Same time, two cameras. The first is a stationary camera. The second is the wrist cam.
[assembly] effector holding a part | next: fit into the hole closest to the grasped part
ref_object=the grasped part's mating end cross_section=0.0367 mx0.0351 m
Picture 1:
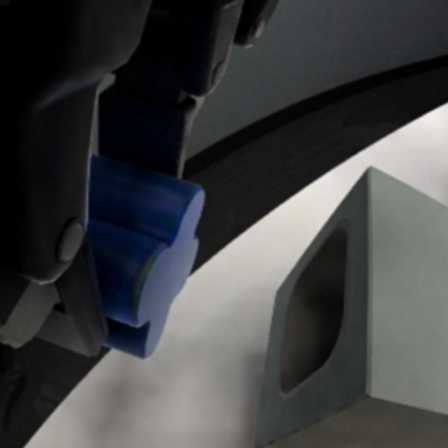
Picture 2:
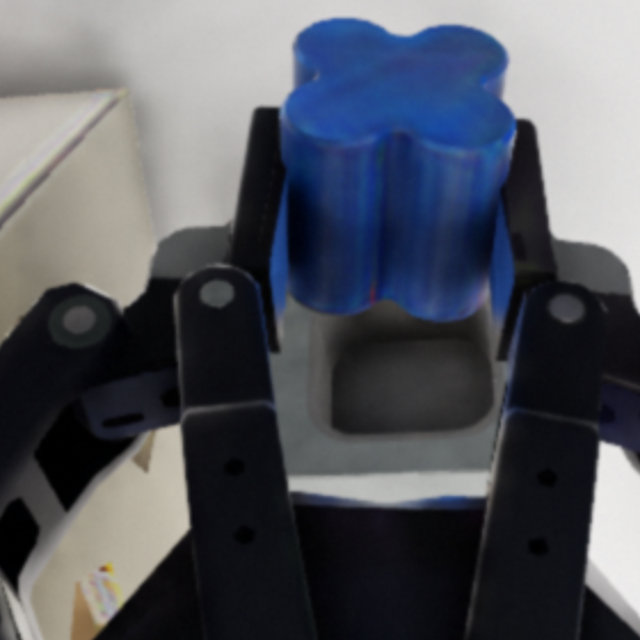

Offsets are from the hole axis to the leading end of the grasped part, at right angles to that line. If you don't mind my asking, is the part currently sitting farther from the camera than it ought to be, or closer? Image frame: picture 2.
farther
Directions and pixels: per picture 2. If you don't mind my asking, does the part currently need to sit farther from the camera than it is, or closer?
closer
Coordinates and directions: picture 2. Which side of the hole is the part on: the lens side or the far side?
the far side
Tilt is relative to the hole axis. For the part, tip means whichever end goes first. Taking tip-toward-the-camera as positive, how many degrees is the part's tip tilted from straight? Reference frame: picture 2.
4.9 degrees
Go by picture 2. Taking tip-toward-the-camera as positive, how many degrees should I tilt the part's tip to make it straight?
-4.9 degrees
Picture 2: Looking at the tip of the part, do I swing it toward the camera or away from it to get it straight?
Away
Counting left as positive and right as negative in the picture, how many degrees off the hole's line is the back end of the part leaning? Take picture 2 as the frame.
-8.6°
